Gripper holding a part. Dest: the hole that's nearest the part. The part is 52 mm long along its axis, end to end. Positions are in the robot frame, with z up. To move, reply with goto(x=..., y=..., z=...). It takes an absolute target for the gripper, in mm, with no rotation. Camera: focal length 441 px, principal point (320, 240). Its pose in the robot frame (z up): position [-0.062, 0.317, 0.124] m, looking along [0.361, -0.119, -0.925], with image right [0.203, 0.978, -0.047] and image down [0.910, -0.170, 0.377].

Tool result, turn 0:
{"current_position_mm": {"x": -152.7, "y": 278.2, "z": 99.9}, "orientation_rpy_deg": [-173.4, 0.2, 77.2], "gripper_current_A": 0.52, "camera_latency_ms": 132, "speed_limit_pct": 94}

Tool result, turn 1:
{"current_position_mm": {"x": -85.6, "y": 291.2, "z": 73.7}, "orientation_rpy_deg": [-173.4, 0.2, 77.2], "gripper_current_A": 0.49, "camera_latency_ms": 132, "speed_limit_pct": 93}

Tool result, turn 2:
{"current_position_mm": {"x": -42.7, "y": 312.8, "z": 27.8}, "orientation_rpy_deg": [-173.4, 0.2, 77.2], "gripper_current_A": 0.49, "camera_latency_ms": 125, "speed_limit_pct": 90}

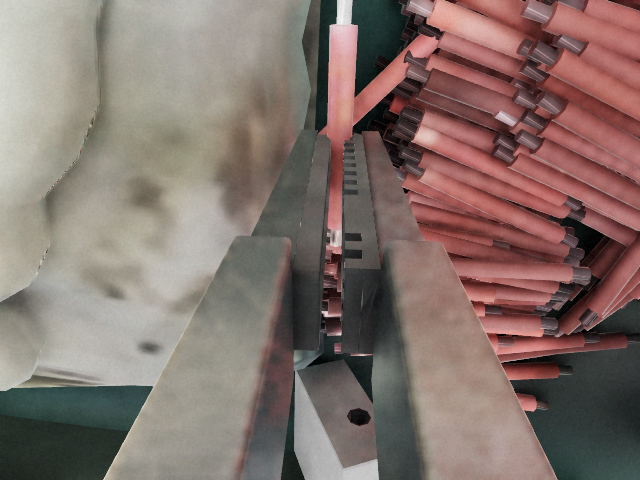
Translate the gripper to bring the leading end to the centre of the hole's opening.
goto(x=11.4, y=309.0, z=26.1)
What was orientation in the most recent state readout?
[-173.4, 0.2, 77.2]
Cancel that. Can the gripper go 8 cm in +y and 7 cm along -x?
goto(x=-112.7, y=392.8, z=27.8)
